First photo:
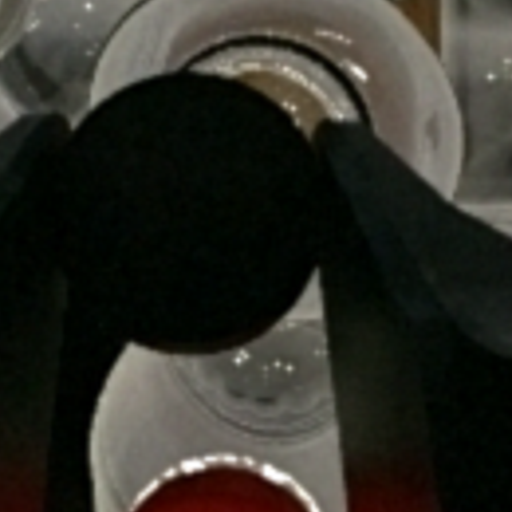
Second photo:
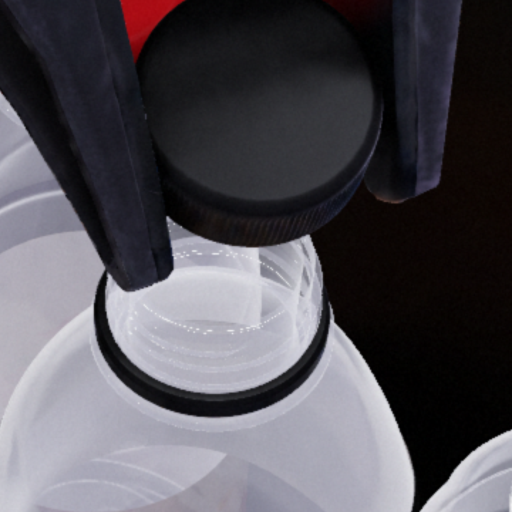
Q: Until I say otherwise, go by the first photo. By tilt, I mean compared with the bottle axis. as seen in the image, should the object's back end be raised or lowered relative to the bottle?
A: it should be lowered.
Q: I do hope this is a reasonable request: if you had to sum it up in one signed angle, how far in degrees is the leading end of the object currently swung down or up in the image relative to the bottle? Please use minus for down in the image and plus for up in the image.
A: -19°
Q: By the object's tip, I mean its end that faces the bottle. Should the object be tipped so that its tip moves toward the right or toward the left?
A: Its tip should move toward the right.
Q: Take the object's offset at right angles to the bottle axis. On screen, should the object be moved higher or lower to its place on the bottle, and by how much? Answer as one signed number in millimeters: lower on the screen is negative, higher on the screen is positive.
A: +7 mm
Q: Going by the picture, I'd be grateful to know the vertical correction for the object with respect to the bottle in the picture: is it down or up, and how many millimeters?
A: Up, 7 mm
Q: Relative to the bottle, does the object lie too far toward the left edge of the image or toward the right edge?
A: It lies too far toward the left edge.
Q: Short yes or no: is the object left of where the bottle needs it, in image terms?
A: Yes
